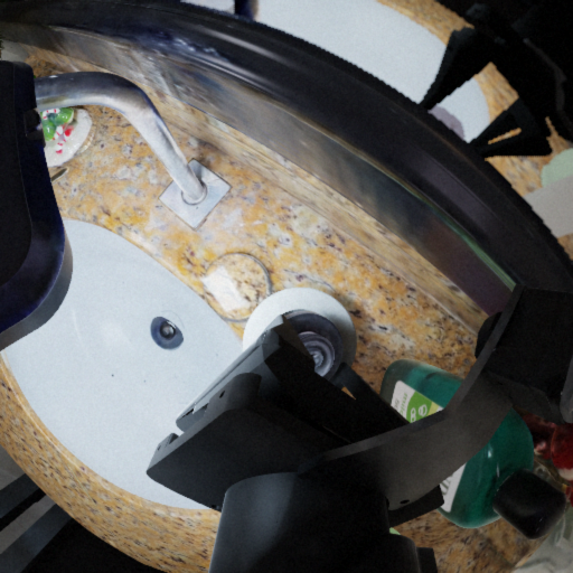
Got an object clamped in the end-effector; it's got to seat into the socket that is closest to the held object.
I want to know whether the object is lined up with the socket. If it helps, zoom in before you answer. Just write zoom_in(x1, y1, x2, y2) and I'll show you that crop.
zoom_in(210, 260, 360, 410)
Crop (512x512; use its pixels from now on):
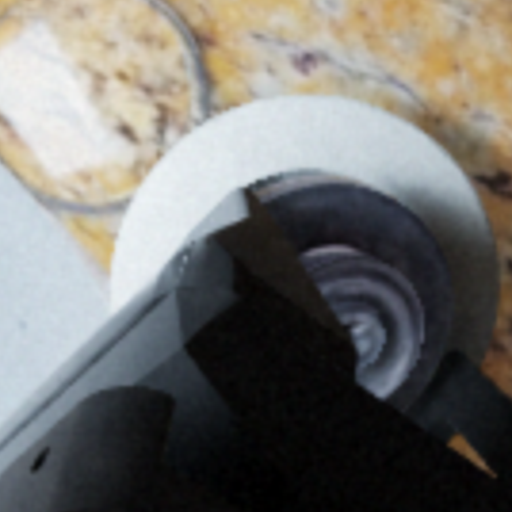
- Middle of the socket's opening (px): (308, 292)
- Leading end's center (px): (317, 311)
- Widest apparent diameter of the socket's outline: 247 px
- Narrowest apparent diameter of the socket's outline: 240 px
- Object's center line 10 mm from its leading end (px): (335, 325)
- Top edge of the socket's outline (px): (308, 168)
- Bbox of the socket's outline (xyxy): [185, 169, 429, 410]
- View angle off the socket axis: 10.3°
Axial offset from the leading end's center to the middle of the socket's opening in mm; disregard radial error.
Unclear from nearly end-on: roughly 12 to 33 mm. A side view would help.
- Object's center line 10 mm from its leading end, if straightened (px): (323, 321)
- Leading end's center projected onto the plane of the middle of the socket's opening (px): (307, 291)
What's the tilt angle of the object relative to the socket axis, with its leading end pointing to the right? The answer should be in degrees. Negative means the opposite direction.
-12.9
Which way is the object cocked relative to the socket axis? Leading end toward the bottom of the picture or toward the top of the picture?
Up
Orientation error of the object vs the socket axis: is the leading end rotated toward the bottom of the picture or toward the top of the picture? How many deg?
4.1° up
